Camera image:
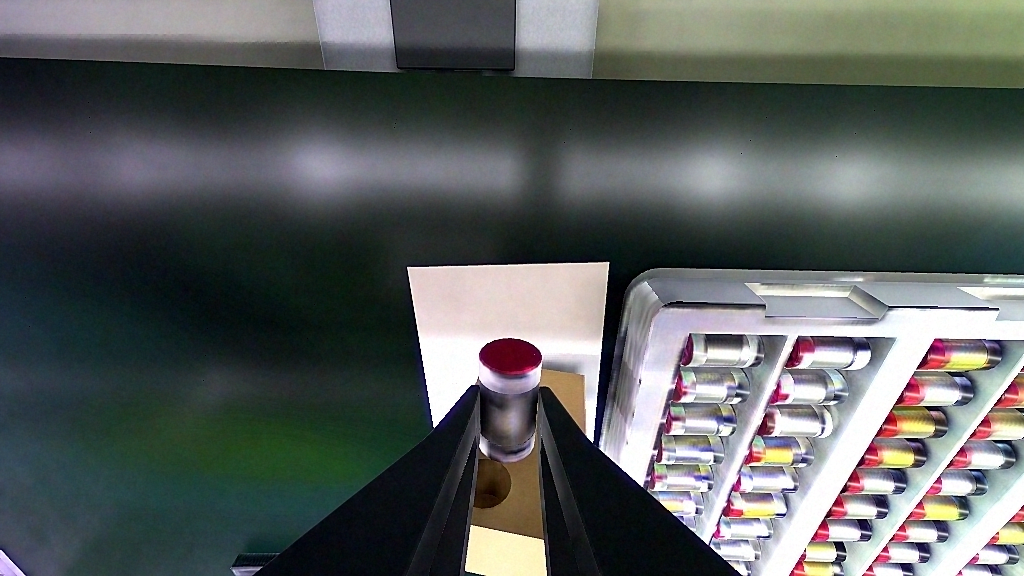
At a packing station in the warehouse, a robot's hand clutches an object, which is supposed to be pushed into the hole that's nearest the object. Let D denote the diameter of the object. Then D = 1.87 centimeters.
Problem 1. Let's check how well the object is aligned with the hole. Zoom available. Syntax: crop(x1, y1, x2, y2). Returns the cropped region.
crop(370, 316, 630, 576)
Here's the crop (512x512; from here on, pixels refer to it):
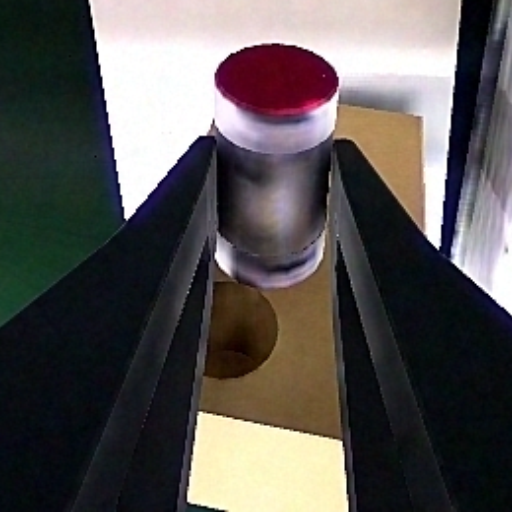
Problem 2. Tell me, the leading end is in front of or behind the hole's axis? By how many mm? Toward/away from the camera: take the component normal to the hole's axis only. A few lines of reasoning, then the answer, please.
Leading end at x=268, y=244, hole at x=225, y=326
Gap along the axis ≈ 21.2 mm
Pushed straight in, it lands at x=261, y=329
Its miss has a component of 0.7 px toward the viewer
Scale that way ≈ 5.06 px/mm
Offset = 0.7 / 5.06 = 0.1 mm
So: 0.1 mm in front
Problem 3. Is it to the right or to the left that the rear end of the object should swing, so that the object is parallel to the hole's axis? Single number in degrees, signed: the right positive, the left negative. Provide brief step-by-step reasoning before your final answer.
Leading end at x=268, y=244
30 mm back along its center line: x=275, y=95
If it were straight, that would be at x=279, y=101
The difference has a component of 3.2 px to the left
At about 6.61 px/mm, that's 3.2 / 6.61 = 0.5 mm
Its rear end leans asin(0.5 / 30) = 1° that way, so its leading end points to the right
So: +1
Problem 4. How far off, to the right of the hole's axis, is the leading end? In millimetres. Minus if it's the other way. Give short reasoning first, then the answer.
Leading end at x=268, y=244, hole at x=225, y=326
Gap along the axis ≈ 21.2 mm
Pushed straight in, it lands at x=261, y=329
Its miss has a component of 36.6 px to the right
Scale that way ≈ 5.52 px/mm
Offset = 36.6 / 5.52 = 6.6 mm
So: +6.6
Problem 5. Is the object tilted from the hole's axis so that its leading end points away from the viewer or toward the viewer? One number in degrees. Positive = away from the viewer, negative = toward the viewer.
-3
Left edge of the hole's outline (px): x=171, y=324
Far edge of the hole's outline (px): x=228, y=280
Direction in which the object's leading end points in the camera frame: [-0.05, 0.92, 0.39]
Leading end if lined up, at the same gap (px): x=228, y=242
